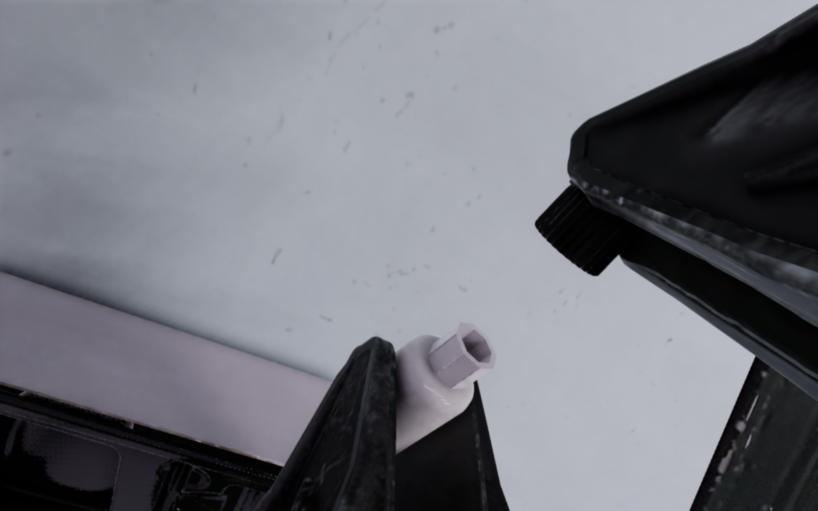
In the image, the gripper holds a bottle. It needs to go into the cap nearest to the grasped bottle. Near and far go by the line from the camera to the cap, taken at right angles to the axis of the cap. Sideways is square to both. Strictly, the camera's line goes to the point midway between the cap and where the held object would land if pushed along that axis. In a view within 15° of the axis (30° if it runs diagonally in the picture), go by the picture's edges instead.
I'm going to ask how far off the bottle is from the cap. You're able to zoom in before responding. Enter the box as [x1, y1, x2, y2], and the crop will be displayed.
[370, 170, 710, 510]
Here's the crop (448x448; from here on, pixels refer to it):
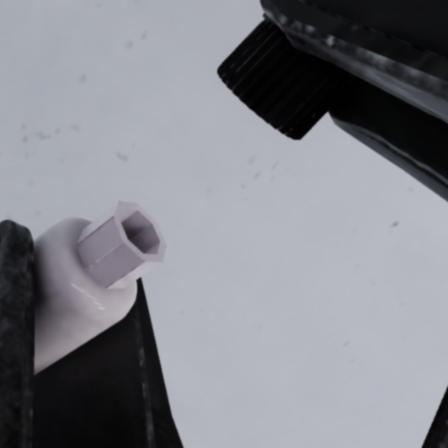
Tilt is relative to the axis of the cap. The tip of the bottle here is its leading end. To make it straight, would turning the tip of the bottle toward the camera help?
No
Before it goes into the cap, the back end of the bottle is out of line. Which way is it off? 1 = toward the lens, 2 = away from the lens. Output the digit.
2
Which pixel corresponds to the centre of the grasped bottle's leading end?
(140, 231)
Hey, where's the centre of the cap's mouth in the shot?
(256, 104)
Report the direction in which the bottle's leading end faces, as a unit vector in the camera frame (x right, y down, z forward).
[0.61, -0.60, -0.52]
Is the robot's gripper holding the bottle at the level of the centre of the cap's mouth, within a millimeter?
no
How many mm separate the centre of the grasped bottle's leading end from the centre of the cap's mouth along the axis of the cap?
28 mm
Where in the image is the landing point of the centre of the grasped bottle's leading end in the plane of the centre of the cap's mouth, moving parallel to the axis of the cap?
(258, 107)
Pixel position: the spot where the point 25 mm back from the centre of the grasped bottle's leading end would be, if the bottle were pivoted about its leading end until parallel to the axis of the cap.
(51, 324)
